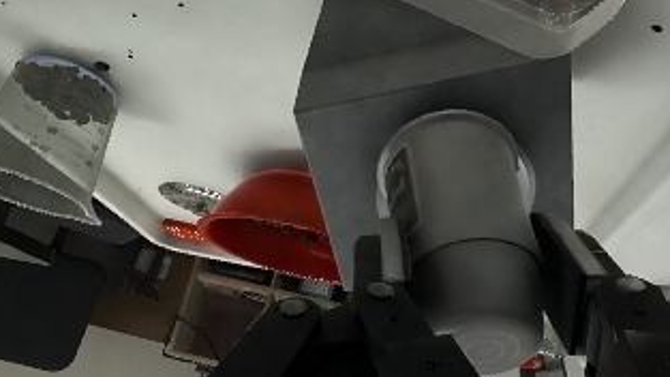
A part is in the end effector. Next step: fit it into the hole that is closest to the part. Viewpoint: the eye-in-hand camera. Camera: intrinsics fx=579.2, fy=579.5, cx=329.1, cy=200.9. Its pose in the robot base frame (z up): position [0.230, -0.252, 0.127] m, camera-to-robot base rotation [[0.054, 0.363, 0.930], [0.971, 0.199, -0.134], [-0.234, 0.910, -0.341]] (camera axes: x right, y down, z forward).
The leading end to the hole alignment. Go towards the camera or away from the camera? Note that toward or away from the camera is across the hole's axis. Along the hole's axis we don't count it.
away

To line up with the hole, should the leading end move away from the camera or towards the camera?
away

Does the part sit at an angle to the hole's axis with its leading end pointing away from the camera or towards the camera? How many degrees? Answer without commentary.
towards, 10°

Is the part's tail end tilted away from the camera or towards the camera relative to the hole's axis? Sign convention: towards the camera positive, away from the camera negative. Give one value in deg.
-10

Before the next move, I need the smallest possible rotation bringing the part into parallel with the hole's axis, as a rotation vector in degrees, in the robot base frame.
[1, -10, 3]

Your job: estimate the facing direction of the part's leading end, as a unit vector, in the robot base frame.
[0.45, -0.22, -0.87]

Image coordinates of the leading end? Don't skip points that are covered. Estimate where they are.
(446, 166)

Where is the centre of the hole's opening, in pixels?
(454, 196)

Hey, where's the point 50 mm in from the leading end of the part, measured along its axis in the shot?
(471, 283)

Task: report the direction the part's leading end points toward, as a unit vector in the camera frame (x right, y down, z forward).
[0.01, -0.67, 0.74]

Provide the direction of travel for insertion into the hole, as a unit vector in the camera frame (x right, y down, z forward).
[0.04, -0.52, 0.85]

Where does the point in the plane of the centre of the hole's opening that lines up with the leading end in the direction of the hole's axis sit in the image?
(444, 159)

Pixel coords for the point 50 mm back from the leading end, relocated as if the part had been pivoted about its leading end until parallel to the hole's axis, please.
(471, 258)
